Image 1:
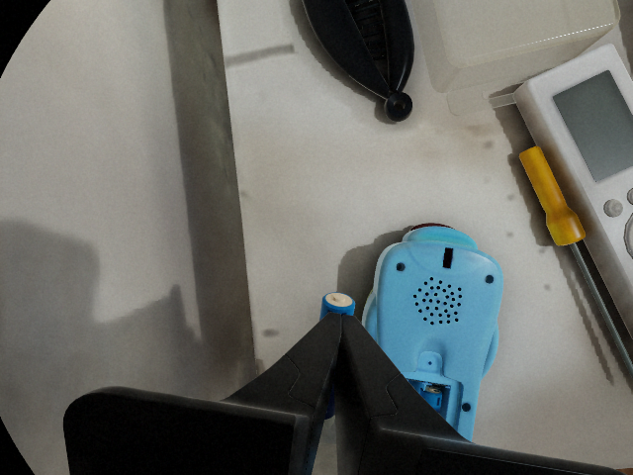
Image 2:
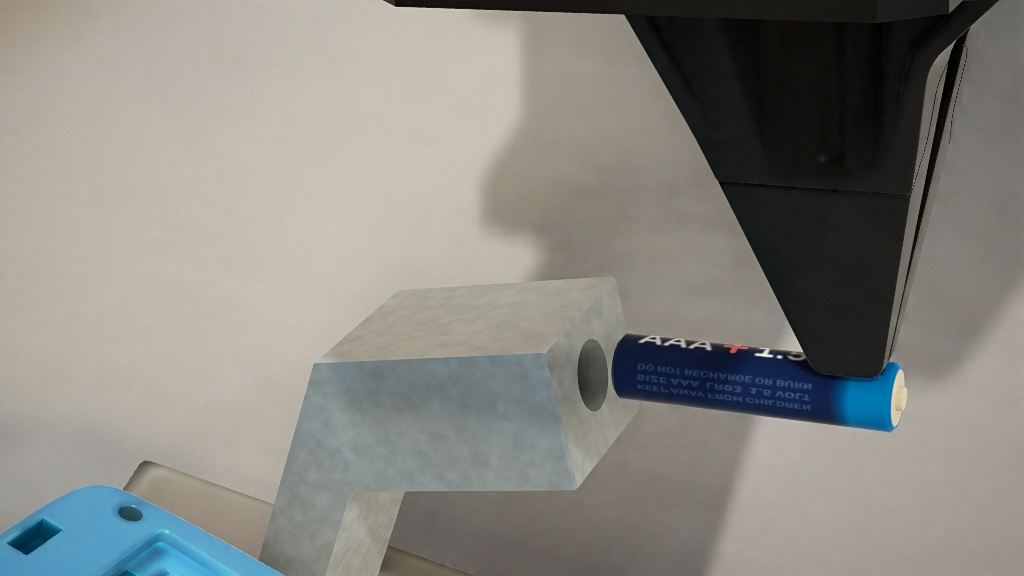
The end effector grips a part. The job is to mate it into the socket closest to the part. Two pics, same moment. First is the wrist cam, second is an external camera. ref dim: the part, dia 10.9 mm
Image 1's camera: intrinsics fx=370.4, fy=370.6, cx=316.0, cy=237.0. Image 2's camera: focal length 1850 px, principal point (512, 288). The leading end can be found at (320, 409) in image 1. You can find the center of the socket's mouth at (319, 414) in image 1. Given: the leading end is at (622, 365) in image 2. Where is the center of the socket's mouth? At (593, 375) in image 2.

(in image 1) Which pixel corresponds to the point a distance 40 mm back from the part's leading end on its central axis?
(336, 314)
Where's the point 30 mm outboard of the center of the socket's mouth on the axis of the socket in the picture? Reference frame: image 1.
(329, 358)
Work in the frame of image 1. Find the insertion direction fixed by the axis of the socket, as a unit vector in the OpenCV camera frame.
[-0.12, 0.87, 0.48]
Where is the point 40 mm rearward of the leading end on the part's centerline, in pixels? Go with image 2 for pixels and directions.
(861, 393)
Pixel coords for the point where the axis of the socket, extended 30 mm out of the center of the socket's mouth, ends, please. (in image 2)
(764, 368)
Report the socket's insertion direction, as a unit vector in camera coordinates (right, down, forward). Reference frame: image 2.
[-0.89, 0.06, 0.46]
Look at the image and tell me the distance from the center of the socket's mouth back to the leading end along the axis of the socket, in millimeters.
5.6 mm
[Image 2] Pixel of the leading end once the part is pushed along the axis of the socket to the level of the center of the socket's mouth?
(590, 366)
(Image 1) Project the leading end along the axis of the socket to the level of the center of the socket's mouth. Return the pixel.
(319, 418)
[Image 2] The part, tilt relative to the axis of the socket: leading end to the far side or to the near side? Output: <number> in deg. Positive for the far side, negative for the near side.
-3.6
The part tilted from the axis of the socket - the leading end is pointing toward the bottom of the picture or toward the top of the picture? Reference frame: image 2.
Up
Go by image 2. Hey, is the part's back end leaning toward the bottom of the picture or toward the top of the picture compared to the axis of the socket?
Down
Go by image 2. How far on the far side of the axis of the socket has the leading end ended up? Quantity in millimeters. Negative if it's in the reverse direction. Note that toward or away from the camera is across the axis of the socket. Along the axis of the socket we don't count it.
-0.7
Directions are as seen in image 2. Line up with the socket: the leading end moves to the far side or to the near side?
Far side
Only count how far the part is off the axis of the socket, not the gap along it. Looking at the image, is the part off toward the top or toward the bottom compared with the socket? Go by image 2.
It's off toward the top of the image.
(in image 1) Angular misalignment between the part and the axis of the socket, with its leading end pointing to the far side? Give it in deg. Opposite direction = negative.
-9.2
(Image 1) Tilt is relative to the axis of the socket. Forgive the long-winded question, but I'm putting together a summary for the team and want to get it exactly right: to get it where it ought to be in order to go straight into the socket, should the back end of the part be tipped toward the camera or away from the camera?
Toward
